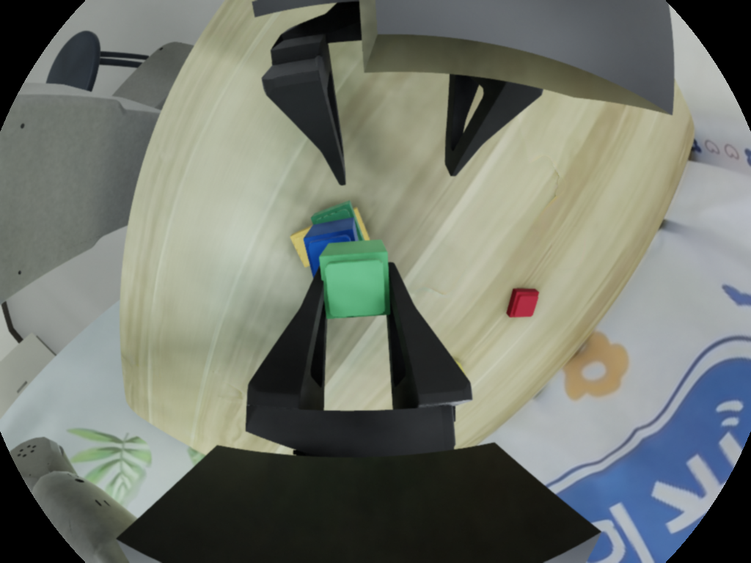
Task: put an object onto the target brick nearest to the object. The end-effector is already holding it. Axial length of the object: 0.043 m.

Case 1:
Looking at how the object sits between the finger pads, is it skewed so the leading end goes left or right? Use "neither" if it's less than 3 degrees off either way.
neither
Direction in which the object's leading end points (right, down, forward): [-0.05, -0.29, 0.95]
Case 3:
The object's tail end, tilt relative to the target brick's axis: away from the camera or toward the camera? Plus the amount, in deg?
Toward, 7.2 degrees
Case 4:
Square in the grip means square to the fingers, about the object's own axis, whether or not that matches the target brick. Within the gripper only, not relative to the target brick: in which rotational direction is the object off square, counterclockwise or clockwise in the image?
Counterclockwise
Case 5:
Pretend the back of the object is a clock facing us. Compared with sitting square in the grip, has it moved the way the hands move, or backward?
It has moved backward, 4.4°.
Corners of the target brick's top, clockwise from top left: [306, 243], [349, 235], [357, 275], [316, 282]
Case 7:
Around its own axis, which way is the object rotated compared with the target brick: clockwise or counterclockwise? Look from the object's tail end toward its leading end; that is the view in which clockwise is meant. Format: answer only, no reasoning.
Clockwise
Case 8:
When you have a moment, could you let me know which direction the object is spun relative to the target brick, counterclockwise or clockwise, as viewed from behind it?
Clockwise
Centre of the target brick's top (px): [332, 259]
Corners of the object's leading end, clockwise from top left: [328, 243], [381, 239], [384, 289], [333, 293]
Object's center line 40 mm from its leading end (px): [355, 287]
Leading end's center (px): [356, 266]
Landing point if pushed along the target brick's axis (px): [356, 264]
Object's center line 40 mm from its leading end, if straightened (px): [356, 297]
